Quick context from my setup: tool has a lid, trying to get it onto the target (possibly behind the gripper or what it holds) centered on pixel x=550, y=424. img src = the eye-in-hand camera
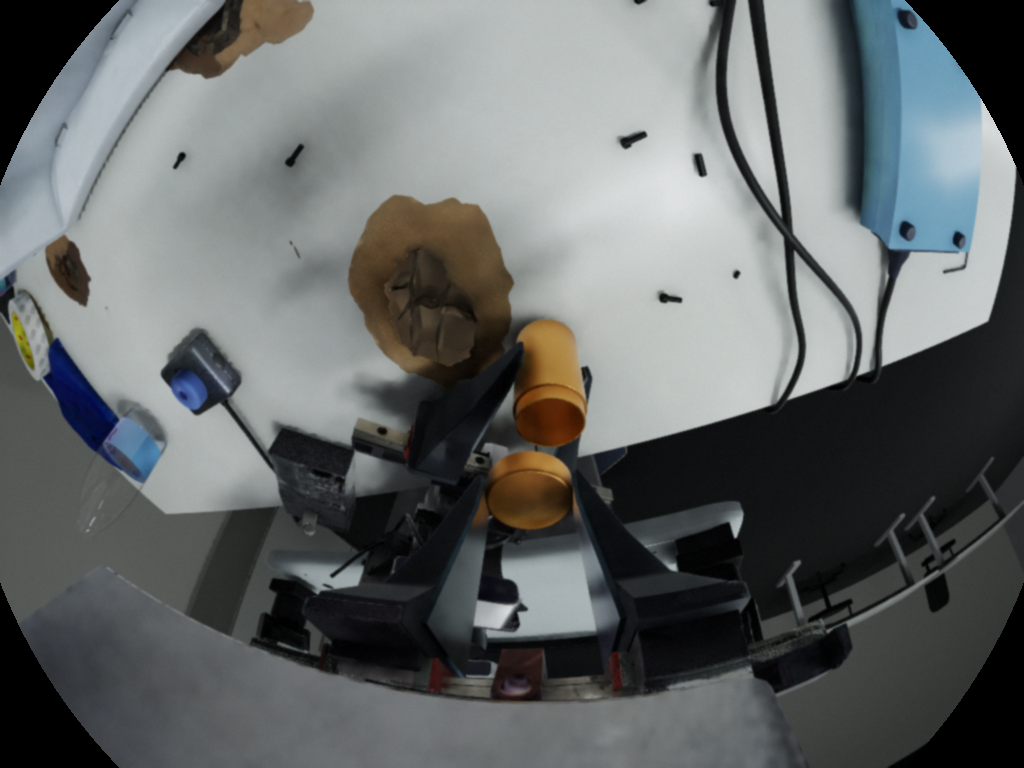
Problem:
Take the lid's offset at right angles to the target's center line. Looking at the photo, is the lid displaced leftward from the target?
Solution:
Yes
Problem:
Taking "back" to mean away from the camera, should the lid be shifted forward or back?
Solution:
forward
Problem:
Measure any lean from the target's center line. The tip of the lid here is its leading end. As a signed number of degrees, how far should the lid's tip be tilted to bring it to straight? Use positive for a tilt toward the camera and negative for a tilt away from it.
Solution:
+12°
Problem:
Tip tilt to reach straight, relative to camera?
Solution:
12° toward the camera.
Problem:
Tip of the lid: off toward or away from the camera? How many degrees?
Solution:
Away, 12°
